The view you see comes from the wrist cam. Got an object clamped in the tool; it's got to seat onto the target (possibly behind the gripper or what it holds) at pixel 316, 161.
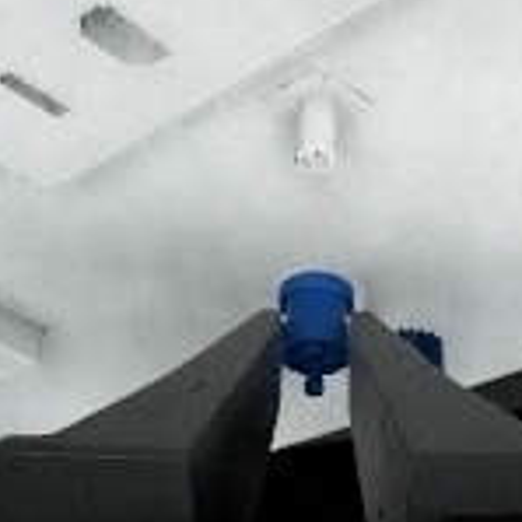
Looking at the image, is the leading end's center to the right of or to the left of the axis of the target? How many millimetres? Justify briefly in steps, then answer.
Leading end at (316, 291), target at (316, 161)
Gap along the axis ≈ 30.9 mm
Pushed straight on, it lands at (319, 161)
Its miss has a component of 3.3 px to the right
Scale that way ≈ 4.86 px/mm
Offset = 3.3 / 4.86 = 0.7 mm
=> Right, 0.7 mm
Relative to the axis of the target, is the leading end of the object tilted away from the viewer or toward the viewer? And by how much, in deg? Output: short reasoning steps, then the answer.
Leading end at (316, 291)
20 mm back along its center line: (314, 383)
If it were straight, that would be at (314, 386)
The difference has a component of 2.6 px toward the viewer
At about 2.37 px/mm, that's 2.6 / 2.37 = 1.1 mm
Its tail end leans asin(1.1 / 20) = 3° that way, so its leading end points away from the viewer
=> Away, 3°
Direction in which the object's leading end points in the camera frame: [0.02, -0.78, 0.62]
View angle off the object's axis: 57°
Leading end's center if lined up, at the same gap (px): (313, 291)
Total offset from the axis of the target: 0.7 mm
